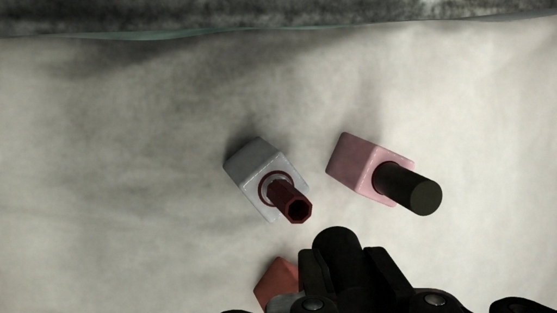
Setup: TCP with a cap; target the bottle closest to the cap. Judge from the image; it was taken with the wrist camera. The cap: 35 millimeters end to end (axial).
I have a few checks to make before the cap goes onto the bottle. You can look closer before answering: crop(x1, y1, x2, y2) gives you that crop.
crop(240, 113, 440, 313)
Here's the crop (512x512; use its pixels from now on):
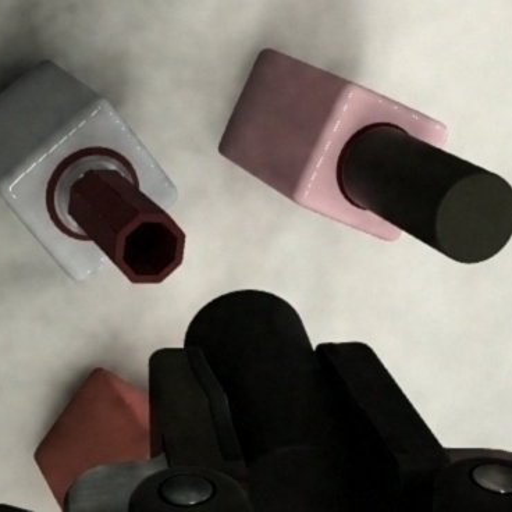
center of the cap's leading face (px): (244, 342)
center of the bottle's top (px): (150, 248)
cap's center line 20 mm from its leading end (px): (271, 428)
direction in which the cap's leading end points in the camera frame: [-0.07, -0.37, 0.93]
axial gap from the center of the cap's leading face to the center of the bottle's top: 36.6 mm
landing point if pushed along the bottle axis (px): (155, 256)
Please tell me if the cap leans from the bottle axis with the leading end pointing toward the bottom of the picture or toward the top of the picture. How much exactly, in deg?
up, 9°
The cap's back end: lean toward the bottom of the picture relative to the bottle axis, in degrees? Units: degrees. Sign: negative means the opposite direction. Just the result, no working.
9
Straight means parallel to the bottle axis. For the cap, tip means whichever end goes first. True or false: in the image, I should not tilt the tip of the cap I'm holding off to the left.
False
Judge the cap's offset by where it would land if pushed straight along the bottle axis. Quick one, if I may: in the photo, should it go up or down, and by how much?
Up, 1.5 mm
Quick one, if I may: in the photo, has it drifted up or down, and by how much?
Down, 1.5 mm
